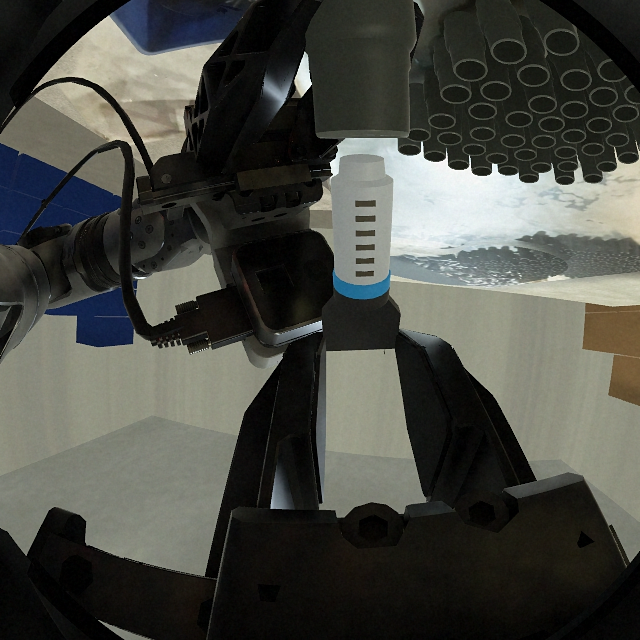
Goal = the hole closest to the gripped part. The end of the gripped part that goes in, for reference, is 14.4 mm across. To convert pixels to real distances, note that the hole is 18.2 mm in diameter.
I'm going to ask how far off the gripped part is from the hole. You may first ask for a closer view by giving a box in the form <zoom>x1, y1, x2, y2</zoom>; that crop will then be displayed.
<zoom>240, 80, 530, 370</zoom>
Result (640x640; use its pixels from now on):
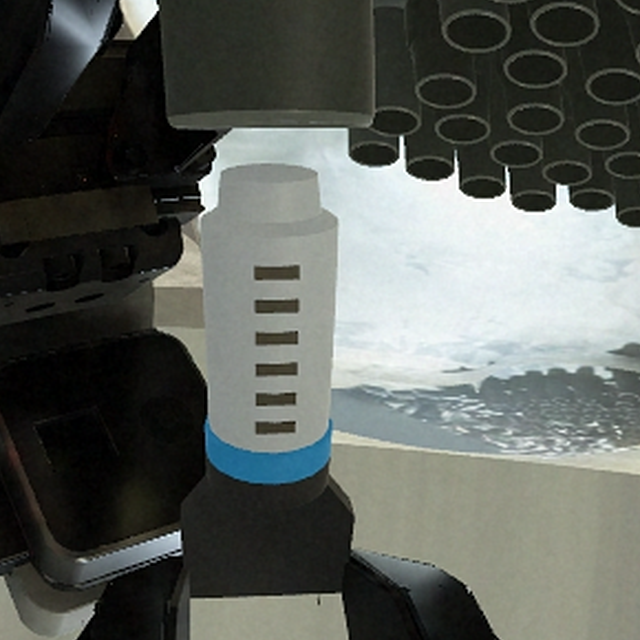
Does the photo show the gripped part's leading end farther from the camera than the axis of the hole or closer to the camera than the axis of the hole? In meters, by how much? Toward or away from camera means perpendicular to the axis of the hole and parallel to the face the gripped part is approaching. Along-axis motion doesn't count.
Can't tell exactly from this view: somewhere between 0.008 m closer and 0.023 m farther. I'd look again from closer, or from another side.
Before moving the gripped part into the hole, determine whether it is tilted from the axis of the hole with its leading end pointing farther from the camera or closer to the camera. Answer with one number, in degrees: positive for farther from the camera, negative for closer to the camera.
-10
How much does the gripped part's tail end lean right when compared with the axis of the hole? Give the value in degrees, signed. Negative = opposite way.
-1
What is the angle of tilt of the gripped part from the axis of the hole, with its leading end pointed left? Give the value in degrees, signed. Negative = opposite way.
-1
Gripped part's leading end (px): (269, 172)
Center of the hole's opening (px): (270, 124)
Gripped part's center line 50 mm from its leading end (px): (266, 544)
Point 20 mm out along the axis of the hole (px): (276, 309)
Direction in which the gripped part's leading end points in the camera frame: [-0.06, -0.77, -0.64]
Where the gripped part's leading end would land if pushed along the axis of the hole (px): (267, 124)
